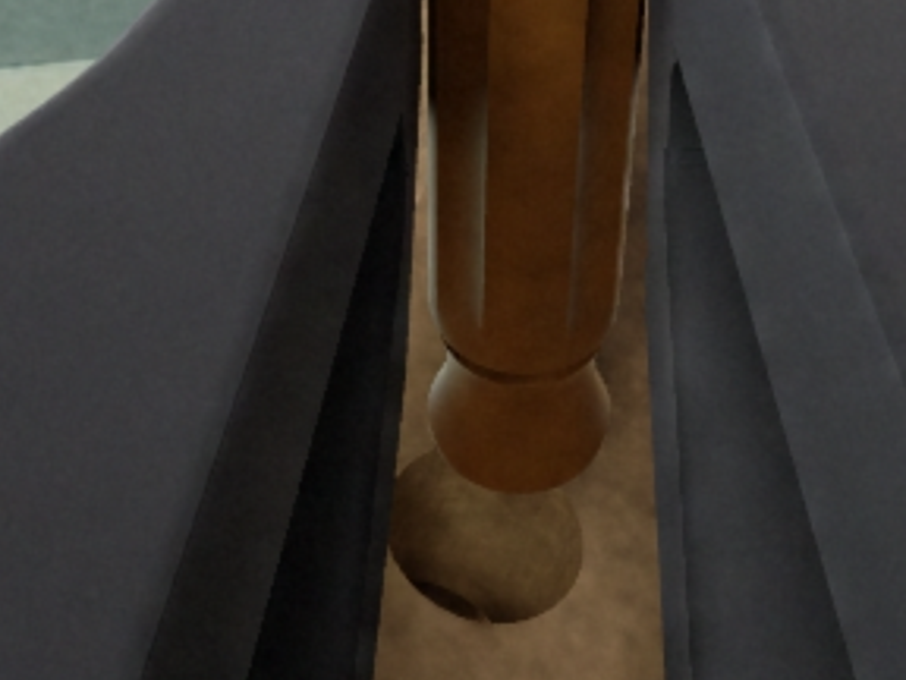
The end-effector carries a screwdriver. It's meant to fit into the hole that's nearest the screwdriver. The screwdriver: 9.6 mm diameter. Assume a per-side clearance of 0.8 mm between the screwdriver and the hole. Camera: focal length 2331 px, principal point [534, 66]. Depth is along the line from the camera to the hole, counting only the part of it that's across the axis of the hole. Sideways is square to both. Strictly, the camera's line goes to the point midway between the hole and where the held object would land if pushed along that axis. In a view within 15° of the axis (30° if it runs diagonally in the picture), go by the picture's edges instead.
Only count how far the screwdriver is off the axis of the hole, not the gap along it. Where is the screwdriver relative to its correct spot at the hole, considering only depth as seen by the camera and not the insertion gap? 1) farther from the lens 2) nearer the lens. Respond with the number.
1
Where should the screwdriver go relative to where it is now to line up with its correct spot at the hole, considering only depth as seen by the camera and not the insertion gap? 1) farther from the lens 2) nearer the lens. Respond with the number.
2
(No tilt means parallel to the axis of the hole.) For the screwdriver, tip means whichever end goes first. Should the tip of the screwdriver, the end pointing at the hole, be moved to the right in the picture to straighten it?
No
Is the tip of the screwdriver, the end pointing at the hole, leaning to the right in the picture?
Yes
